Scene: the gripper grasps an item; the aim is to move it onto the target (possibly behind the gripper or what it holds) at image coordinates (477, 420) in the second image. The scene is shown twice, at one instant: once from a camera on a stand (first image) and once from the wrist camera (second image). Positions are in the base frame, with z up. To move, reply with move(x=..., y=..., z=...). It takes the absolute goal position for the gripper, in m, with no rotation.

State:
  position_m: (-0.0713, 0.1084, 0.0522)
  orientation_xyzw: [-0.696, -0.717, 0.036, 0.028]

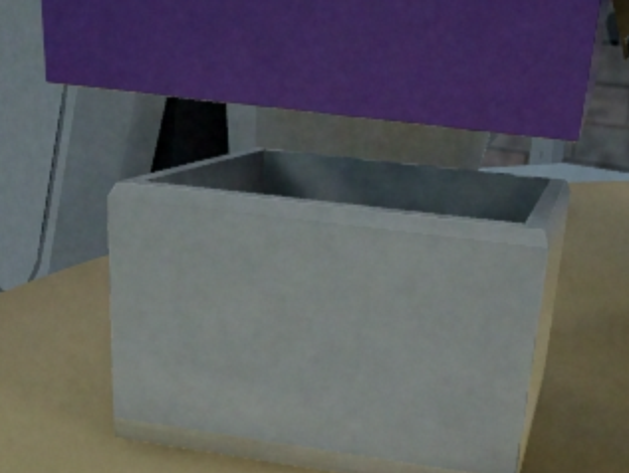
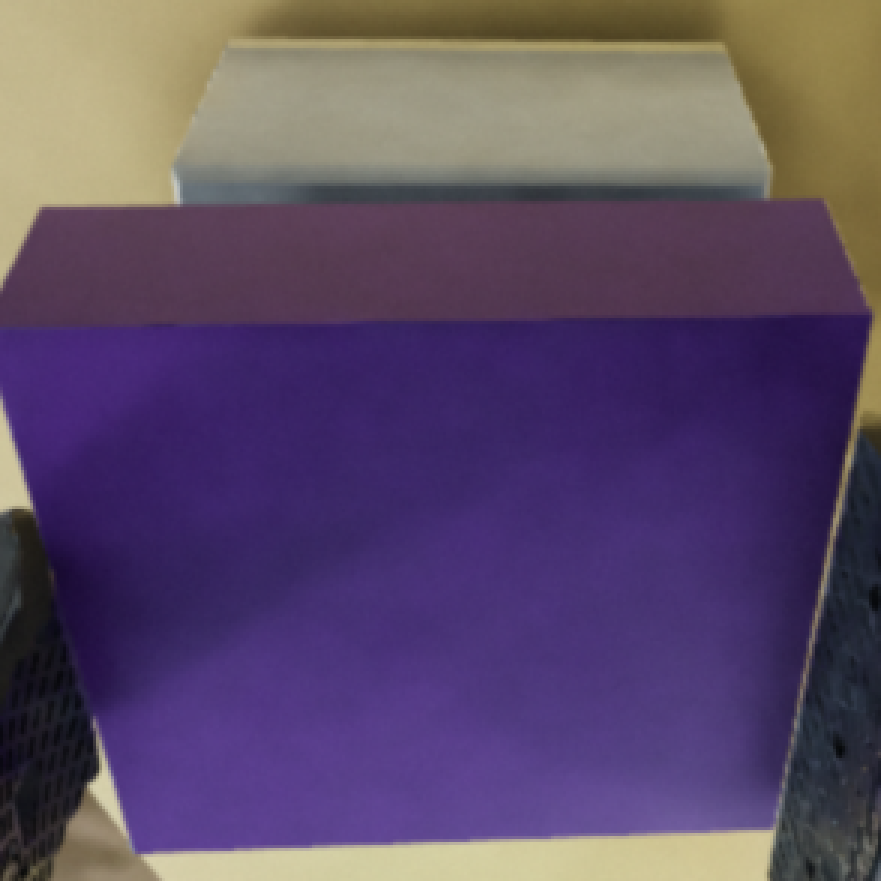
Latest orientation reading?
[-0.696, -0.717, 0.036, 0.028]
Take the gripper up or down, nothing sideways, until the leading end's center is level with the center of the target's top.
move(x=-0.0713, y=0.1084, z=0.0393)
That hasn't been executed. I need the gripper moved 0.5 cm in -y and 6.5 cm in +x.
move(x=-0.0063, y=0.1034, z=0.0522)
